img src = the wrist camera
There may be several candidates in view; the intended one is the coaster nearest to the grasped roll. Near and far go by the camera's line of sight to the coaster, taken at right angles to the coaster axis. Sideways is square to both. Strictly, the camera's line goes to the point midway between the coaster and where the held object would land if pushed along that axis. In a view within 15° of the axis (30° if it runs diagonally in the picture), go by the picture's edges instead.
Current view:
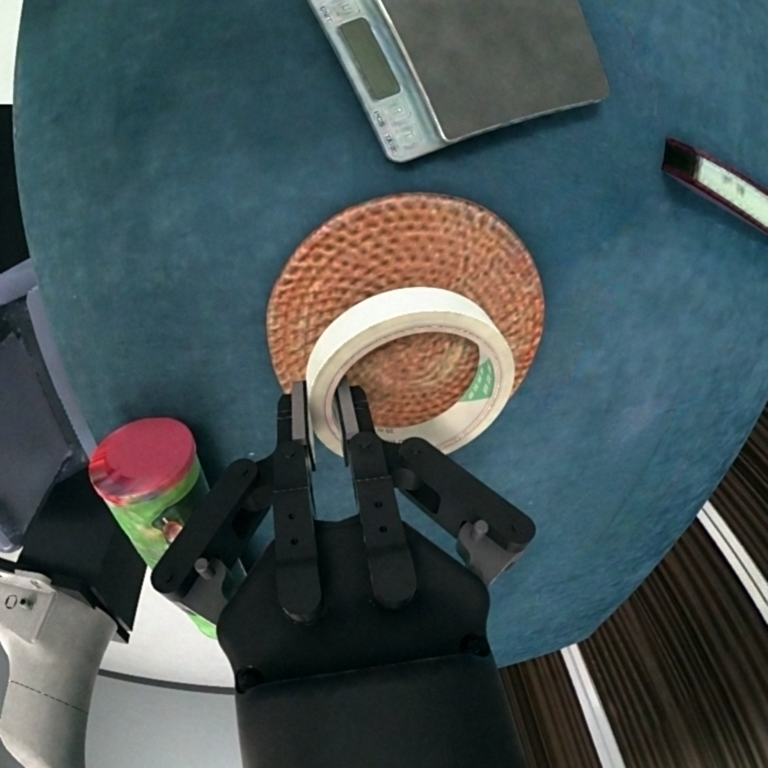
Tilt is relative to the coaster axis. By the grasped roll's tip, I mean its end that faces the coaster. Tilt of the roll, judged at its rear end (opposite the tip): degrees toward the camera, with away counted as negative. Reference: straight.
-9.2°
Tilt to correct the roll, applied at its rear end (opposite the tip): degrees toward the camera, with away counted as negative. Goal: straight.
9.2°
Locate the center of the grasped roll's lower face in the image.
(406, 374)
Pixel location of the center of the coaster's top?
(416, 340)
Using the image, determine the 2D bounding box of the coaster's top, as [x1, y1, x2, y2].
[270, 193, 545, 449]
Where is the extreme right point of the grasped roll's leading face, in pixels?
(497, 337)
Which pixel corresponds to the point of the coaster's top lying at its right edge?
(544, 289)
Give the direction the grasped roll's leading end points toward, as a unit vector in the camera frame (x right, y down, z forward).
[-0.19, -0.65, 0.73]
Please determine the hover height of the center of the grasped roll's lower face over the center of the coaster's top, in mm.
26 mm
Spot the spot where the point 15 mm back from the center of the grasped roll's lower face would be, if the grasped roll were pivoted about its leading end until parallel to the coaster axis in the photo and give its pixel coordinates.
(412, 391)
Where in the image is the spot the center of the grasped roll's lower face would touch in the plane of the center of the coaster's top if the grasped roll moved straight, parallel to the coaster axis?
(397, 350)
